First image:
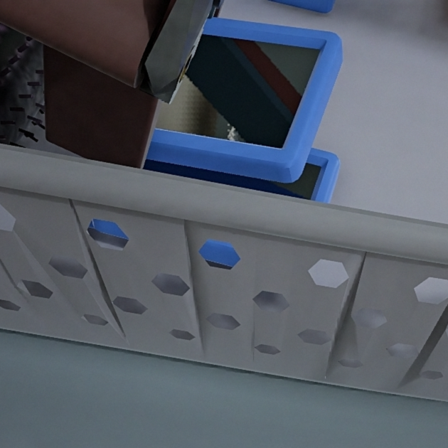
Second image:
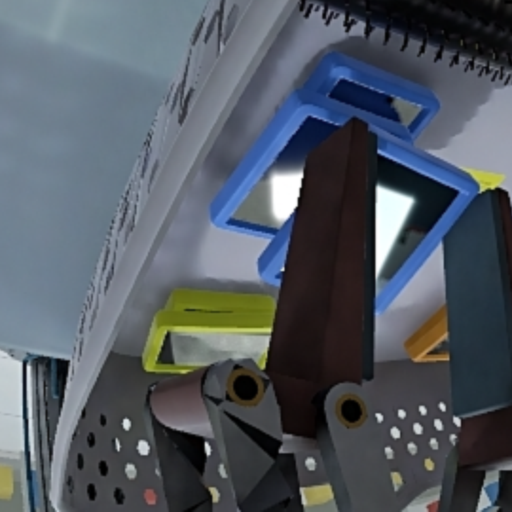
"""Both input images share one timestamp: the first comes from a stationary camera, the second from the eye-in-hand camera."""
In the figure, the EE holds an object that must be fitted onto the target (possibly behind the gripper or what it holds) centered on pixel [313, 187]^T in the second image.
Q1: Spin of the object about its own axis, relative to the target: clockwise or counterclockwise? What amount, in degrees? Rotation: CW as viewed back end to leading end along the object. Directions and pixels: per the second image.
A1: clockwise, 2 degrees
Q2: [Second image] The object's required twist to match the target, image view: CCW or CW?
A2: CCW
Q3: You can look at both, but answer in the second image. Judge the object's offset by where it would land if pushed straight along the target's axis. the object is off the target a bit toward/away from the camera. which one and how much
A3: away, 4.1 mm
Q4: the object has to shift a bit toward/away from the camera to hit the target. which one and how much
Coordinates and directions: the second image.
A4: toward, 4.1 mm
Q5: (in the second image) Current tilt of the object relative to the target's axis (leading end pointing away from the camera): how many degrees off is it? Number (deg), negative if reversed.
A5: +16
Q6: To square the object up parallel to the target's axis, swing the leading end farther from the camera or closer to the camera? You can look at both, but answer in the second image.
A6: closer
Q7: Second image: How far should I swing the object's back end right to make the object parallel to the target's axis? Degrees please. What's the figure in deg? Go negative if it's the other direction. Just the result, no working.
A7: 0
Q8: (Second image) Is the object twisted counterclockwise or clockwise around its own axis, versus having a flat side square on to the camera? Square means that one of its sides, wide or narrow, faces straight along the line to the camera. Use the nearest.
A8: counterclockwise
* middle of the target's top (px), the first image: (223, 179)
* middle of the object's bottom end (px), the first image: (218, 101)
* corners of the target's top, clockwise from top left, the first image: (154, 104), (344, 155), (305, 267), (83, 206)
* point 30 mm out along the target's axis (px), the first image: (226, 75)
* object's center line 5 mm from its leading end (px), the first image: (213, 85)
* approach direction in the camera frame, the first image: [-0.14, 0.63, 0.76]
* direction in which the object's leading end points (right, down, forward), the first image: [0.08, 0.50, 0.86]
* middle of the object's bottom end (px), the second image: (365, 221)
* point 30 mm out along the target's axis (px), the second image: (345, 270)
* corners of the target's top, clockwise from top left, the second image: (306, 100), (419, 141), (319, 251), (207, 227)
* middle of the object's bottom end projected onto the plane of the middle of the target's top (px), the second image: (348, 183)
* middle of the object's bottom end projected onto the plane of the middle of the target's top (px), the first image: (217, 150)
